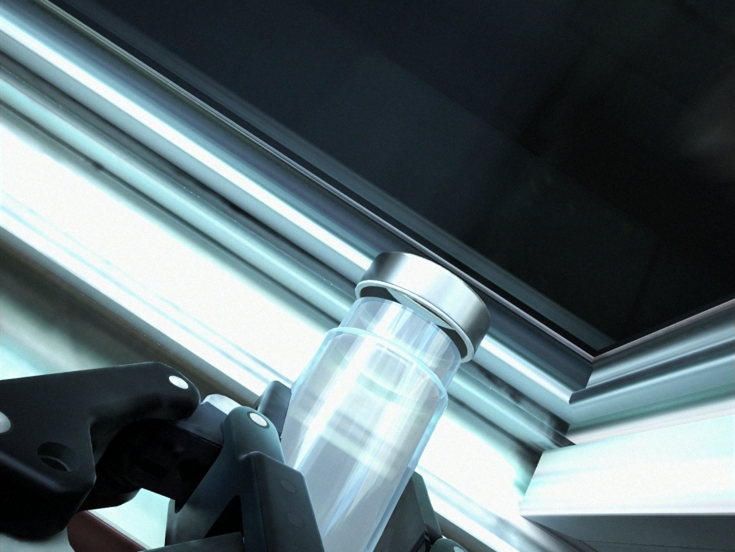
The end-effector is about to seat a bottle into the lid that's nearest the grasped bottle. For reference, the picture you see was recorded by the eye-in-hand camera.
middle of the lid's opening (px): [412, 324]
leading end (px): [405, 335]
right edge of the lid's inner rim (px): [465, 357]
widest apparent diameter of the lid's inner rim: 125 px
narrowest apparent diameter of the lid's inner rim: 42 px
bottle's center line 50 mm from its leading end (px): [323, 478]
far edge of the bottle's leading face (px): [393, 354]
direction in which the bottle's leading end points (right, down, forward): [0.48, -0.76, 0.44]
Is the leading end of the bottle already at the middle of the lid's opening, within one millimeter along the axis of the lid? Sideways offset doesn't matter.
no
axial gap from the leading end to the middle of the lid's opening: 6.2 mm
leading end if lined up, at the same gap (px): [402, 339]
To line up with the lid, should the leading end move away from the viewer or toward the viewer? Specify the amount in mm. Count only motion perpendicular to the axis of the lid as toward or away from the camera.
away, 5.1 mm
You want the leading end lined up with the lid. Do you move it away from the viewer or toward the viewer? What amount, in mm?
away, 5.1 mm
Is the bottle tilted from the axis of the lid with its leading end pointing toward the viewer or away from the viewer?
away
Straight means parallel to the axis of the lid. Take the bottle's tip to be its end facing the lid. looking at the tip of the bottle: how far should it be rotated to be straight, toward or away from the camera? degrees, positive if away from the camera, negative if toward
-5°
